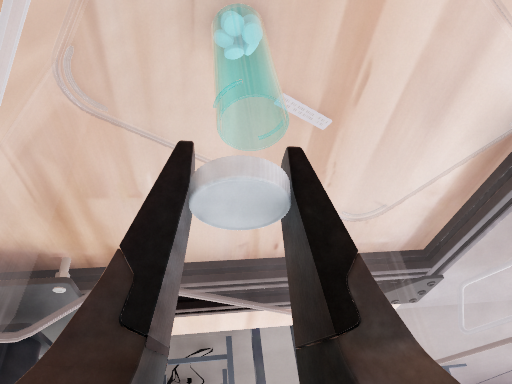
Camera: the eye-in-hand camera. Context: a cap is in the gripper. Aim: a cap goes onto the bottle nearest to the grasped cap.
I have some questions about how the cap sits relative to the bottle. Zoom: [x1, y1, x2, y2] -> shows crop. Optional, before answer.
[130, 40, 350, 260]
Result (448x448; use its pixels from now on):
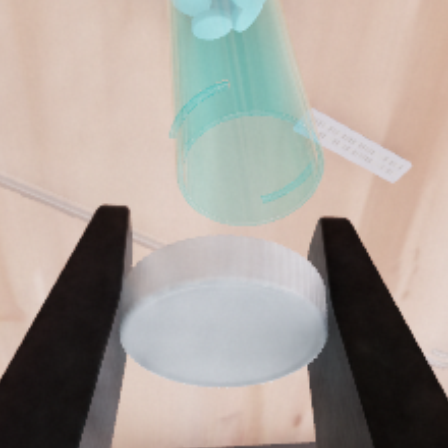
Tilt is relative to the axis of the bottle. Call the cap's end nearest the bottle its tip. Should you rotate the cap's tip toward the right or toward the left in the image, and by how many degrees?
Toward the left, 5°
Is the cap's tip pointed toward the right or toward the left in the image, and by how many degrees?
Toward the right, 5°
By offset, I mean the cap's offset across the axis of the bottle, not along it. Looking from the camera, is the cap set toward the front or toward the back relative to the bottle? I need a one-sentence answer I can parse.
It is set toward the front.
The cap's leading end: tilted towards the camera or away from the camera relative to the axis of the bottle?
towards
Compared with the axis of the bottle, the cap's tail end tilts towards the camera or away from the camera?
away
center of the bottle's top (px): x=251, y=173
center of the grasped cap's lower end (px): x=224, y=297
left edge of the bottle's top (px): x=176, y=183
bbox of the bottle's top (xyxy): [176, 110, 325, 227]
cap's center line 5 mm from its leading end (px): x=224, y=330
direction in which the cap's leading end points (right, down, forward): [-0.03, -0.83, 0.56]
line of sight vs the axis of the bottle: 41 degrees
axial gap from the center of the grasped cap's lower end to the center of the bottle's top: 24.6 mm
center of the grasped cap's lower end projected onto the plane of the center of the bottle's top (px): x=210, y=173
